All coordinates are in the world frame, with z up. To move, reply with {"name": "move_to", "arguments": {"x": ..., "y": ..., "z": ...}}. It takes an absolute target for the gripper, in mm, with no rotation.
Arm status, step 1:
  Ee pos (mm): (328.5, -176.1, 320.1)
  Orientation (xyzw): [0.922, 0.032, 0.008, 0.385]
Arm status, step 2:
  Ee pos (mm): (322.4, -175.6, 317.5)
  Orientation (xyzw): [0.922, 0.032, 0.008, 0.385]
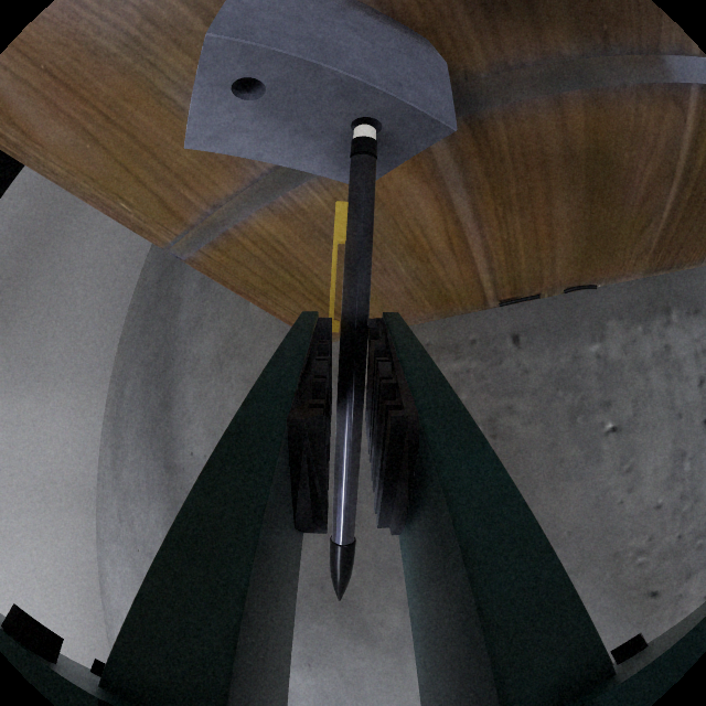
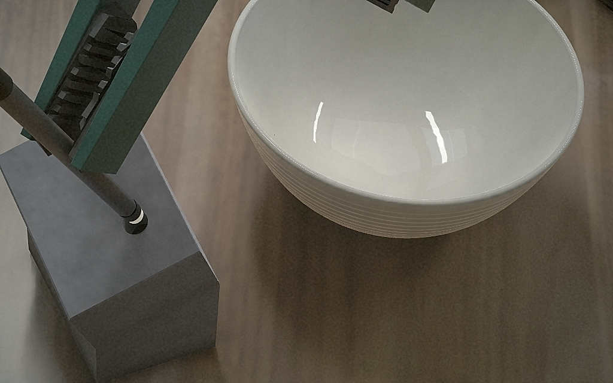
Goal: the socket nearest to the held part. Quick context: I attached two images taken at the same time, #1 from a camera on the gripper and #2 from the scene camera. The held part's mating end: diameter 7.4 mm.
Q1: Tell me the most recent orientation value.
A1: [0.922, 0.032, 0.008, 0.385]
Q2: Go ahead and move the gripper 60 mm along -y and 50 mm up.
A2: {"name": "move_to", "arguments": {"x": 322.4, "y": -235.6, "z": 367.5}}
